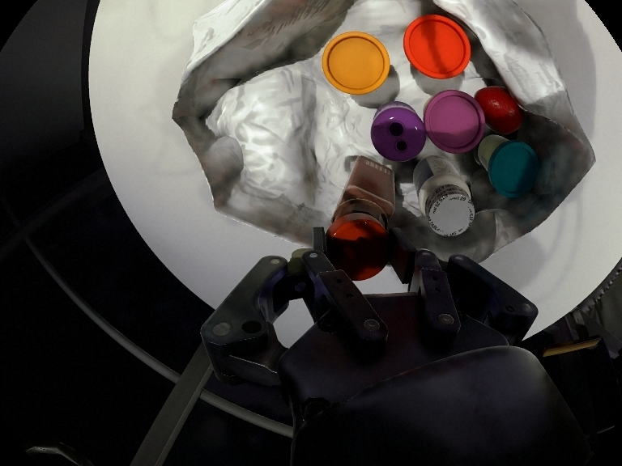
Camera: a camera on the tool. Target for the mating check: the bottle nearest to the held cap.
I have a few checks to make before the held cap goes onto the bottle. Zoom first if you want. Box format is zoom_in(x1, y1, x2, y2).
zoom_in(280, 180, 400, 300)
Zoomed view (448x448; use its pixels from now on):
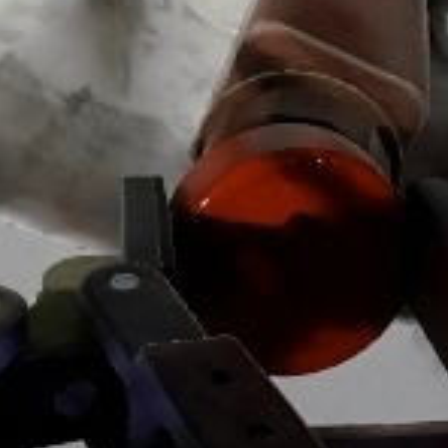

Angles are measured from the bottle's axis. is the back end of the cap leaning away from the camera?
no

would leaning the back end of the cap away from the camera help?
yes

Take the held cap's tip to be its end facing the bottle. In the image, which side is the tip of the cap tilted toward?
Left
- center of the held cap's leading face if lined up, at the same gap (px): (282, 235)
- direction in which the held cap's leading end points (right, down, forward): [0.00, -0.35, 0.94]
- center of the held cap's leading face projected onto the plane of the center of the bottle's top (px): (290, 202)
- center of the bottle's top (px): (290, 200)
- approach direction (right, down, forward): [0.28, -0.56, 0.78]
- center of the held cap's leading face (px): (282, 238)
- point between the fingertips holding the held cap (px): (278, 221)
